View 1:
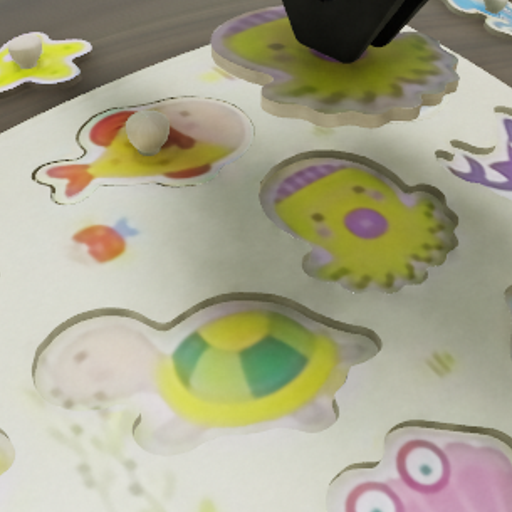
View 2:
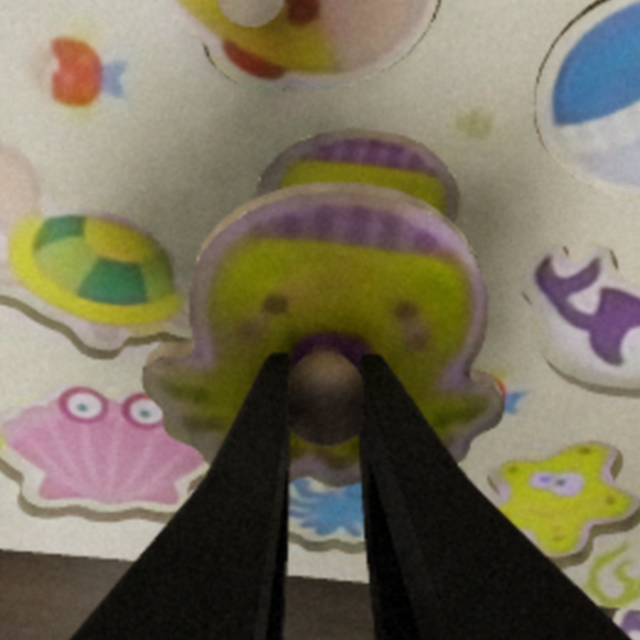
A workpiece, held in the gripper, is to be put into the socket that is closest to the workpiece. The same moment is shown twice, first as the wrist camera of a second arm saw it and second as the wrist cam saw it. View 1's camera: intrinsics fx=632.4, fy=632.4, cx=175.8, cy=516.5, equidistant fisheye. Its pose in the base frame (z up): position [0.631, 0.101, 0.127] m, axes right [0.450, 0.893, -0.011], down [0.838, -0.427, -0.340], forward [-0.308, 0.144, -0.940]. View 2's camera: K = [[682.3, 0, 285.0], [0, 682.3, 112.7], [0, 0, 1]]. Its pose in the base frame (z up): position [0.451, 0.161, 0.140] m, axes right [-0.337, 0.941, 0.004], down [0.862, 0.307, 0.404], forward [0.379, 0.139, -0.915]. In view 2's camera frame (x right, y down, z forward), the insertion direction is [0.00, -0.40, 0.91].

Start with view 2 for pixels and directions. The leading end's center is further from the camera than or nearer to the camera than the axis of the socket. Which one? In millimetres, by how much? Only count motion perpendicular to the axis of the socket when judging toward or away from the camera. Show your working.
View 2: leading end at (328, 349), socket at (351, 248)
View 1: leading end at (336, 63), socket at (363, 215)
Let g be the gap along the axis, d the offset away from view 2's camera, and s the offset to the right in view 2
s ≈ -6.9 mm
In view 2 it looks 15.5 mm out along the axis: 0.58 g + 0.81 d + 0.03 s = 15.5
In view 1 it looks 34.4 mm out along the axis: 0.76 g - 0.17 d + 0.62 s = 34.4
Solving: g = 47.6 mm, d = -14.7 mm
Answer: nearer, 14.7 mm
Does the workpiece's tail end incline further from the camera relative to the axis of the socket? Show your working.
If it were straight, the workpiece would be seen about 43° from end-on
It's seen about 39° from end-on
Its tail end leans 43 - 39 = 4° nearer to the camera, so its leading end points further from the camera
Answer: no
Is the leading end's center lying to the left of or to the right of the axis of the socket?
left
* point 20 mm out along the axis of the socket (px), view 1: (379, 162)
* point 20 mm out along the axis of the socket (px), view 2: (360, 304)
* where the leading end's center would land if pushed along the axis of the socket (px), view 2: (315, 199)
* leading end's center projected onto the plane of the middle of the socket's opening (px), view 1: (308, 204)
